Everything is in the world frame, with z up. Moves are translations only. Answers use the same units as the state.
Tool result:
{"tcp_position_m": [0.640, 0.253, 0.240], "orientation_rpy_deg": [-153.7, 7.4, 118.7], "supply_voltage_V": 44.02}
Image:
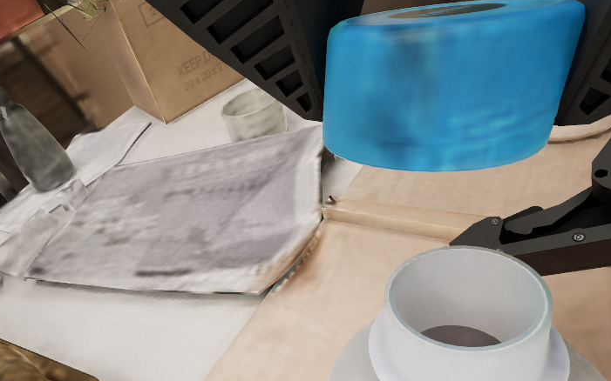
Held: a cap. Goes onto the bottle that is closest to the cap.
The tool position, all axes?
[0.640, 0.253, 0.240]

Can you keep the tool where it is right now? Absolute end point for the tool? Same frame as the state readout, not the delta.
[0.640, 0.253, 0.240]
